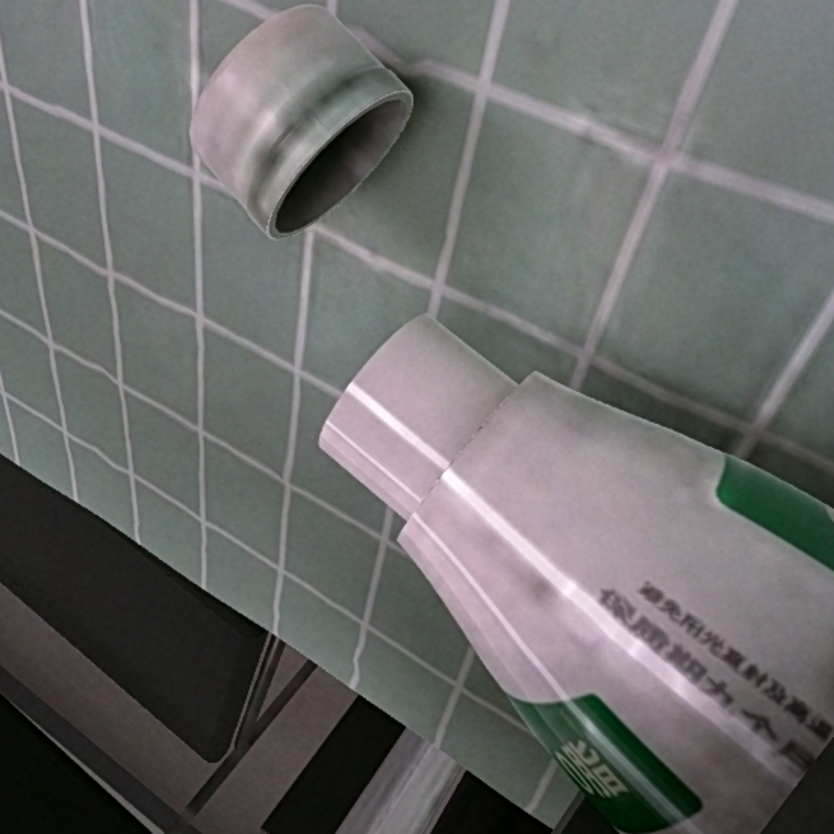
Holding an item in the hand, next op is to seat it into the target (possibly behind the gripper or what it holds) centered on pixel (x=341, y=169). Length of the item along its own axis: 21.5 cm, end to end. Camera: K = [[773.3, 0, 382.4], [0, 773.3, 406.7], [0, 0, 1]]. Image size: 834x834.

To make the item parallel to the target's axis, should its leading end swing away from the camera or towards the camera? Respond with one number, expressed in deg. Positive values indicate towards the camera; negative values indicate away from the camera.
9

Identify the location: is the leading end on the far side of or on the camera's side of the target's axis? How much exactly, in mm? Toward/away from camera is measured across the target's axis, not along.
Camera's side, 12.4 mm

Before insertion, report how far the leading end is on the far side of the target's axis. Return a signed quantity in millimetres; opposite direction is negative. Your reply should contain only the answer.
-12.4

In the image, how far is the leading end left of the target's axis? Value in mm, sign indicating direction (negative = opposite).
21.8
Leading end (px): (375, 382)
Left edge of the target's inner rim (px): (277, 231)
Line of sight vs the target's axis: 75°
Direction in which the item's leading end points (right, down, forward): [-0.76, -0.62, 0.18]
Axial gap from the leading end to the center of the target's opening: 34.6 mm
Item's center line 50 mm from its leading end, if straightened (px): (570, 591)
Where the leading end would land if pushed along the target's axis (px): (242, 238)
